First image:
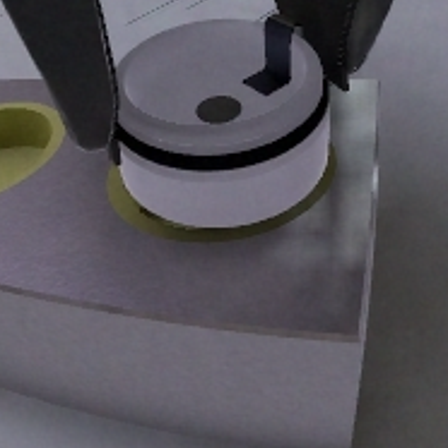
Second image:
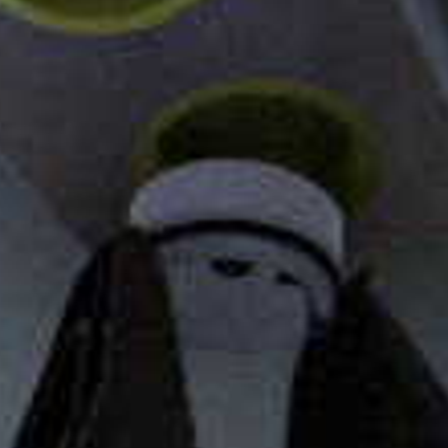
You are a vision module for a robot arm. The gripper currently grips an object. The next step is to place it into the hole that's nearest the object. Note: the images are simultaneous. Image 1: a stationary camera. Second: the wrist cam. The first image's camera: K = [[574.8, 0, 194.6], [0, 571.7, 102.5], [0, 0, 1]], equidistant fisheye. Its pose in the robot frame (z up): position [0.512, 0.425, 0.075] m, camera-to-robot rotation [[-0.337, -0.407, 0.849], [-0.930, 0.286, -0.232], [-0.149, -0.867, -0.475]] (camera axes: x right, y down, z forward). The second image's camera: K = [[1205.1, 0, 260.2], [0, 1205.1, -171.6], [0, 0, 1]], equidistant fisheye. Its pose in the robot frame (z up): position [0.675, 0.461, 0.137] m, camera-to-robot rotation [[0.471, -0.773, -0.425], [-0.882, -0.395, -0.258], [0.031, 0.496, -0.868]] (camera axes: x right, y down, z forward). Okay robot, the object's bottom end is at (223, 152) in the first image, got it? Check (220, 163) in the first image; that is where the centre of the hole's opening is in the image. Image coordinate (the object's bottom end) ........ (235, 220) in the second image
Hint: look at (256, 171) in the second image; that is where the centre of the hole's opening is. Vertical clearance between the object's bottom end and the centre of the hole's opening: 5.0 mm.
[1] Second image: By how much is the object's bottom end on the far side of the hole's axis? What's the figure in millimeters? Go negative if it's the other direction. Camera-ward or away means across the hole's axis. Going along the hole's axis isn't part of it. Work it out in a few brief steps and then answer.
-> The second image: leading end at (235, 220), hole at (256, 171)
The first image: leading end at (223, 152), hole at (220, 163)
Let g be the gap along the axis, d the offset away from the second image's camera, and s the offset to the right in the second image
s ≈ -3.0 mm
In the second image it looks 6.2 mm out along the axis: 0.72 g + 0.69 d + 0.01 s = 6.2
In the first image it looks 1.4 mm out along the axis: 0.82 g - 0.4 d + 0.41 s = 1.4
Solving: g = 5.0 mm, d = 3.8 mm
=> 3.8
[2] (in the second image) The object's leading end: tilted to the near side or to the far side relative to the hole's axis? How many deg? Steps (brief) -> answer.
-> If it were straight, the object would be seen about 48° from end-on
It's seen about 55° from end-on
Its back end leans 55 - 48 = 7° to the far side, so its leading end points to the near side
=> Near side, 7 degrees
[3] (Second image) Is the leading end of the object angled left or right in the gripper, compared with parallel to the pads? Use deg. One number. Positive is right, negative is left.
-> 0
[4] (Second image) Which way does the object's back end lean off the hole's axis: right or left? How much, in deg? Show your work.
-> Leading end at (235, 220)
10 mm back along its center line: (230, 285)
If it were straight, that would be at (236, 280)
The difference has a component of 6.1 px left
At about 8.16 px/mm, that's 6.1 / 8.16 = 0.7 mm
Its back end leans asin(0.7 / 10) = 4° that way, so its leading end points right
=> Left, 4 degrees
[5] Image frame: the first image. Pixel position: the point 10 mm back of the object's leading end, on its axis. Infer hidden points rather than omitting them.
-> (216, 89)
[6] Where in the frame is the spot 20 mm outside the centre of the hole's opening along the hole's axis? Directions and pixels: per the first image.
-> (199, 33)
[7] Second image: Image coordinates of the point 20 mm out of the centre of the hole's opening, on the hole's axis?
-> (261, 291)
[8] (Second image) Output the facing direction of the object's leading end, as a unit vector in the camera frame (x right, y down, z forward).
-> [0.04, -0.59, 0.80]
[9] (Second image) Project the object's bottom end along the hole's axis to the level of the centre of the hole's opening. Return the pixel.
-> (234, 192)
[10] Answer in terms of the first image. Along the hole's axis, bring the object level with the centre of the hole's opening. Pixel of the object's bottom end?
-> (228, 182)
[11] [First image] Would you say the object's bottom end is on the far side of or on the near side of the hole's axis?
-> Near side
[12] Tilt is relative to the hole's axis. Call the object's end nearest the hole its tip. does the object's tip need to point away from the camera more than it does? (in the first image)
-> no
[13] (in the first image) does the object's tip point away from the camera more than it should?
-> yes
